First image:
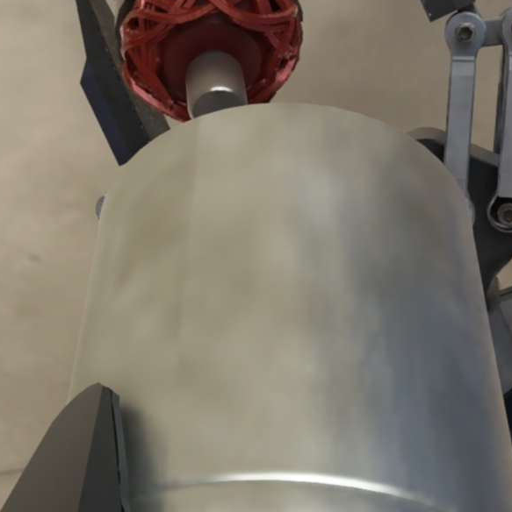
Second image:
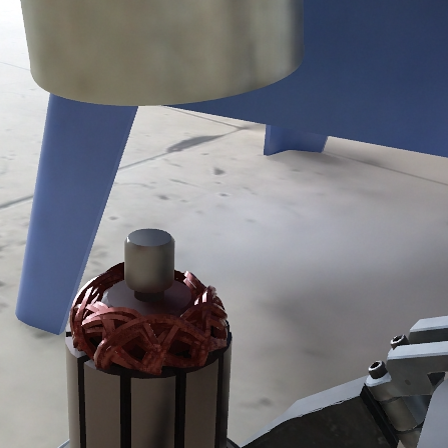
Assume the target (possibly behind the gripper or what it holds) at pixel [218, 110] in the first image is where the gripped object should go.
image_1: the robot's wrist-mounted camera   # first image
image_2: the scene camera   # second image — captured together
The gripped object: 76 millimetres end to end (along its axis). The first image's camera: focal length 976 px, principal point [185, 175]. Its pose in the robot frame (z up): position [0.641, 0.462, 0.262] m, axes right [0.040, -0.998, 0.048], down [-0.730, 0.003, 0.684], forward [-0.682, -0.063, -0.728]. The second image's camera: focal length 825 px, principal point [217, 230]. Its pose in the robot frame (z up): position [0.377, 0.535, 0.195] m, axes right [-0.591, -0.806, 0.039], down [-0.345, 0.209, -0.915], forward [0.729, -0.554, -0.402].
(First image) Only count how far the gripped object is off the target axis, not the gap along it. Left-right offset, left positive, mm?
-7.8 mm

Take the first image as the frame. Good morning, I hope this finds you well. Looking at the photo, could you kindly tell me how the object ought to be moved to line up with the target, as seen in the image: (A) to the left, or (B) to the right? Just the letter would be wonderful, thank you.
A

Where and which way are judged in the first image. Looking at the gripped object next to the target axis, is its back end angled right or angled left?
left

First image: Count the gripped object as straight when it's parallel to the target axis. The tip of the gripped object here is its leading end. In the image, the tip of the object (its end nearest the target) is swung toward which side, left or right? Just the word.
right

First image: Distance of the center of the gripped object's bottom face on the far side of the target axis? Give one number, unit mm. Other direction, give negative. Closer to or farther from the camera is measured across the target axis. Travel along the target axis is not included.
-2.9

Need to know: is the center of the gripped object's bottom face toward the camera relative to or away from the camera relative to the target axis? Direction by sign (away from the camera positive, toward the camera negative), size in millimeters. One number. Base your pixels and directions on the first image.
-2.9
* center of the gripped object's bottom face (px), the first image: [282, 244]
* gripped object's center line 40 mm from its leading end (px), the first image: [281, 468]
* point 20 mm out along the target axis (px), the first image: [226, 181]
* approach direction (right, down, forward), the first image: [-0.05, -0.68, 0.73]
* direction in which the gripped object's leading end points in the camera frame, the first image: [0.07, -0.69, 0.72]
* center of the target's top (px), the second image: [149, 237]
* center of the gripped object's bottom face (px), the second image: [168, 59]
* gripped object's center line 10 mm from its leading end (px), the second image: [164, 13]
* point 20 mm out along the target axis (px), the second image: [150, 153]
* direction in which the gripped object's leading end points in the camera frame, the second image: [0.05, 0.88, 0.47]
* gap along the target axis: 39.2 mm
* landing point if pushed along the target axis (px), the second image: [165, 224]
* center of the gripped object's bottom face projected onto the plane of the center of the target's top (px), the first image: [257, 92]

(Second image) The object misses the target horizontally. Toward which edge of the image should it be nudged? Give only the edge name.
left

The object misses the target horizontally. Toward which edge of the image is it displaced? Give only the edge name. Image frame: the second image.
right
